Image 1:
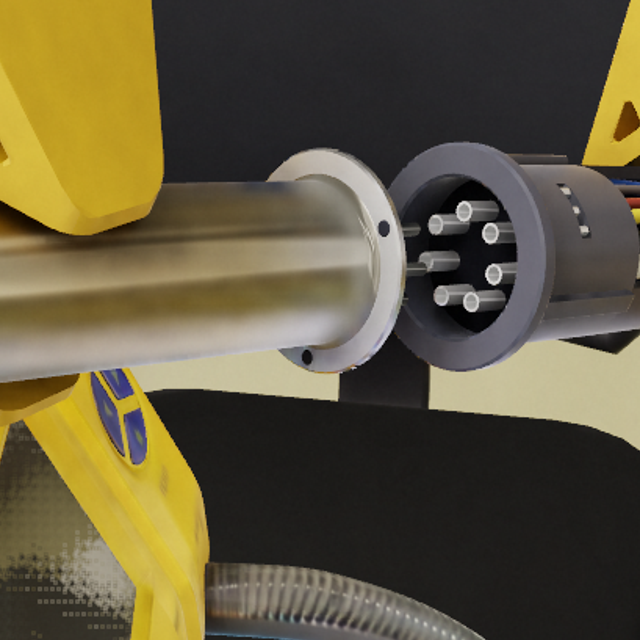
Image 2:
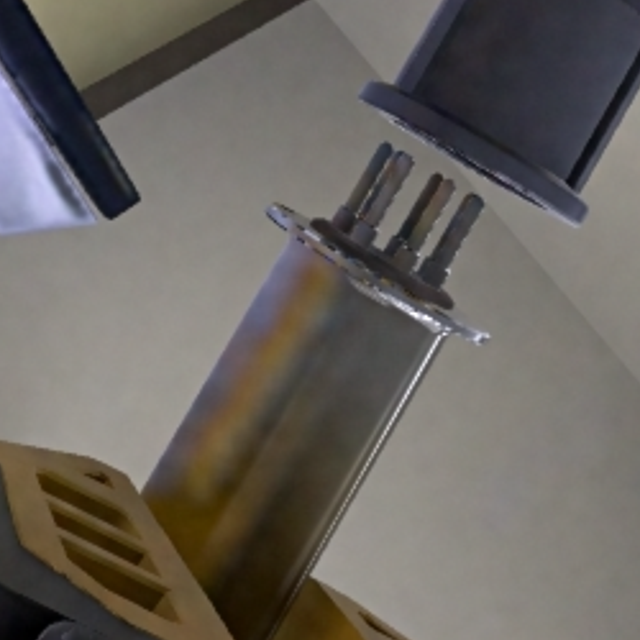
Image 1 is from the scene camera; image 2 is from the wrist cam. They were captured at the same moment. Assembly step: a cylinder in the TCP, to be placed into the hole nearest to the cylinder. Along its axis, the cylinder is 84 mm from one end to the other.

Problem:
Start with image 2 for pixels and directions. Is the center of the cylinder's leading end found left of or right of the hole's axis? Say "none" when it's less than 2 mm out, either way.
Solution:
Left
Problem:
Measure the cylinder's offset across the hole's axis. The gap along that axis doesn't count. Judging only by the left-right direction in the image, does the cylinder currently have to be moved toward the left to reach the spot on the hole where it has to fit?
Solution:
No
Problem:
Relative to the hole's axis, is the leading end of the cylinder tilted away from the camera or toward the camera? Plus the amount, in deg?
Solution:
Toward, 1°
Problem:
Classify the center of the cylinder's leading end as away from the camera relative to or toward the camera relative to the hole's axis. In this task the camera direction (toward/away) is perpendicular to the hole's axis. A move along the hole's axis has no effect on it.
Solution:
Toward
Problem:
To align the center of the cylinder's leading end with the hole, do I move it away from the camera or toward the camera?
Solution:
Away
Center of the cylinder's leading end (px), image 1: (391, 257)
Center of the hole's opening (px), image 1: (452, 258)
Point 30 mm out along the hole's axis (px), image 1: (280, 269)
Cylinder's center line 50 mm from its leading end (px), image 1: (84, 278)
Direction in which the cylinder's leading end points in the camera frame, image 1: [0.77, -0.11, 0.63]
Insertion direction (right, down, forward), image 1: [0.78, -0.10, 0.62]
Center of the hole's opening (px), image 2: (466, 162)
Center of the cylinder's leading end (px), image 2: (436, 170)
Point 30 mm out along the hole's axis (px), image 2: (337, 385)
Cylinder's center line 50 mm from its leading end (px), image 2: (209, 559)
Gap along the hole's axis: 2.9 mm
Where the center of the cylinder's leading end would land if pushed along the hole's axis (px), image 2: (448, 148)
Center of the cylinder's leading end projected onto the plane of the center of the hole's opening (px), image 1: (406, 256)
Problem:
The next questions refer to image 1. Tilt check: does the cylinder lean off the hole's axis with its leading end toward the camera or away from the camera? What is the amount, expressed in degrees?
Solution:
Away, 1°
